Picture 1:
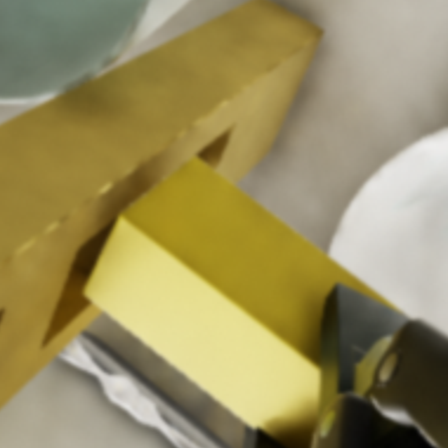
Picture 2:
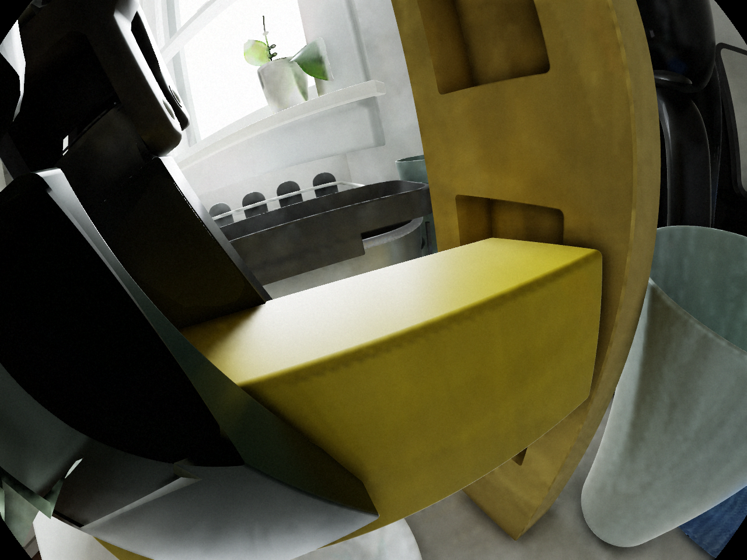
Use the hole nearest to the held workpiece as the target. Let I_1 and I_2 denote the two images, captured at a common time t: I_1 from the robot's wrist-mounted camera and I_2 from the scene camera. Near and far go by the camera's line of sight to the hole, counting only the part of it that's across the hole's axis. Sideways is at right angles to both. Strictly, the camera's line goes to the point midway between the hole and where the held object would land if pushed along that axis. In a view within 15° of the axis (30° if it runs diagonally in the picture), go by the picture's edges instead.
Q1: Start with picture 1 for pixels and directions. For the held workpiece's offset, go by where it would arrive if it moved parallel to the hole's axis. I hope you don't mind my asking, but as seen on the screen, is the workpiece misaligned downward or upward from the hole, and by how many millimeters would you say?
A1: Upward, 13 mm
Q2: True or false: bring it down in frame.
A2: True
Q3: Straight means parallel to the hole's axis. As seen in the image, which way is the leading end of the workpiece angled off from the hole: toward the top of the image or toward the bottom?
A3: top
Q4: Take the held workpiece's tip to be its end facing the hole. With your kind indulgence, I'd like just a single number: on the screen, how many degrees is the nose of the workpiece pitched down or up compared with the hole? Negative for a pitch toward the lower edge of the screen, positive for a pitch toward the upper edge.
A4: +7°
